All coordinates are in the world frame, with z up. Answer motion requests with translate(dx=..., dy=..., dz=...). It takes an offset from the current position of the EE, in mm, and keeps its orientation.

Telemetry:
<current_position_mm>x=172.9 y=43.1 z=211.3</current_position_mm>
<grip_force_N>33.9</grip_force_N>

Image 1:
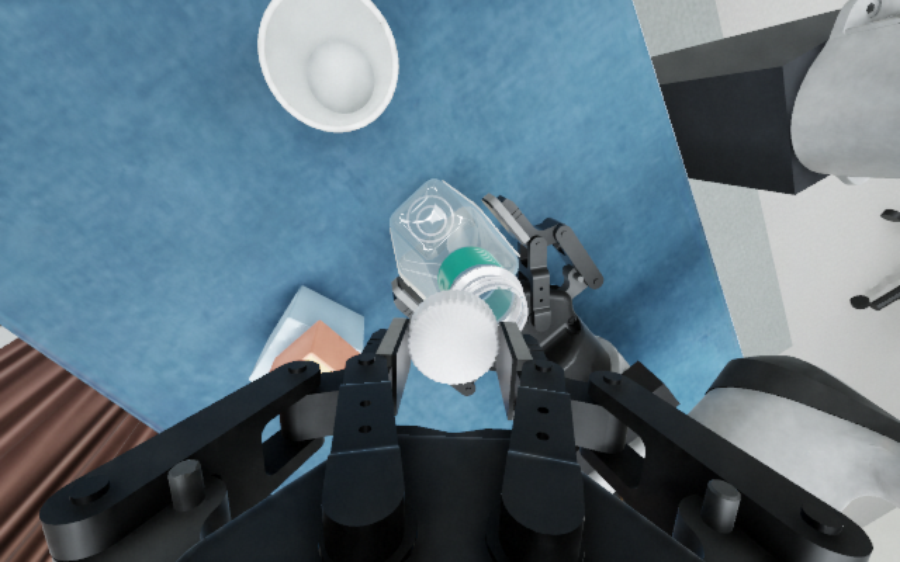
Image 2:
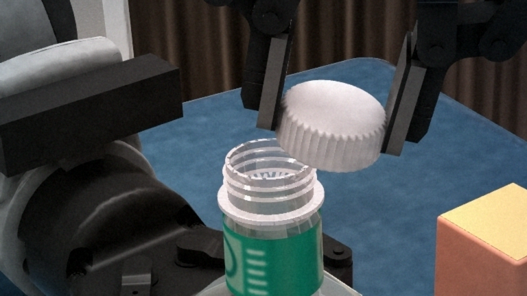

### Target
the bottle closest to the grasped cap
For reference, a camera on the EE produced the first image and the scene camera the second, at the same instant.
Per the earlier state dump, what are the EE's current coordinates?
x=172.9 y=43.1 z=211.3
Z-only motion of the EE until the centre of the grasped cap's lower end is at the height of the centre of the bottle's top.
translate(dx=0.0, dy=0.0, dz=-6.0)
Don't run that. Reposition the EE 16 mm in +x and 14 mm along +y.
translate(dx=16.0, dy=14.0, dz=0.0)
